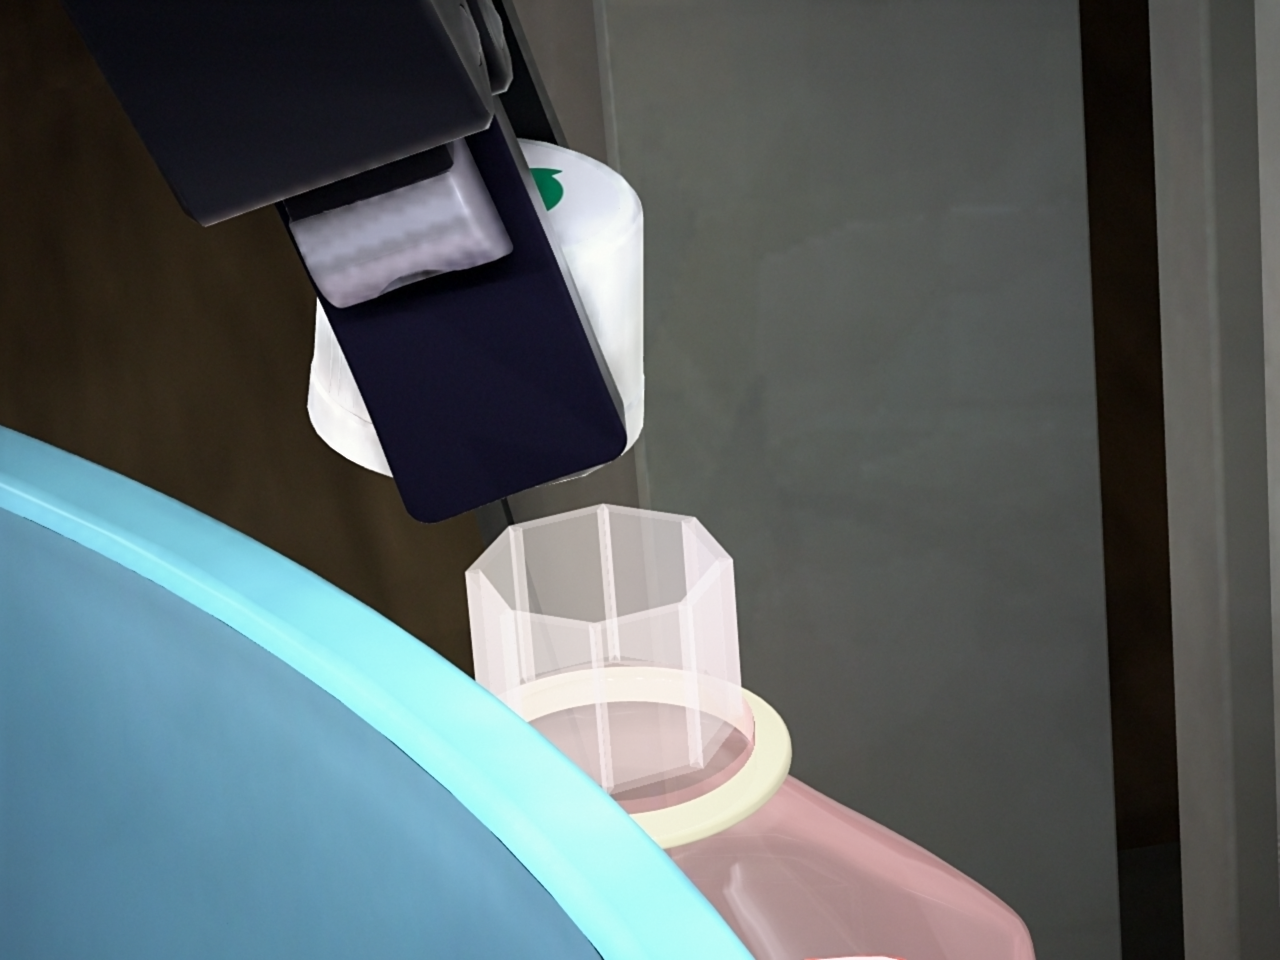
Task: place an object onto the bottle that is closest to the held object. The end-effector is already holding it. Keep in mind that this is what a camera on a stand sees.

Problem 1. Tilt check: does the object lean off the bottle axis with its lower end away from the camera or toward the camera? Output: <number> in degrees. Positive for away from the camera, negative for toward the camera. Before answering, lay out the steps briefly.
If it were straight, the object would be seen about 64° from end-on
It's seen about 64° from end-on
Its rear end leans 64 - 64 = 0°
=> 0
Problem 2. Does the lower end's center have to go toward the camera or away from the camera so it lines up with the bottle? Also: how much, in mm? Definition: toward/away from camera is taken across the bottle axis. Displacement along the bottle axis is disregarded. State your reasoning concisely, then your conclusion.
Lower end at (475, 419), bottle at (598, 564)
Gap along the axis ≈ 13.1 mm
Pushed straight on, it lands at (487, 540)
Its miss has a component of 34.7 px away from the camera
Scale that way ≈ 4.88 px/mm
Offset = 34.7 / 4.88 = 7.1 mm
=> 7.1 mm toward
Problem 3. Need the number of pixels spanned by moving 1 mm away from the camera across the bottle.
4.9
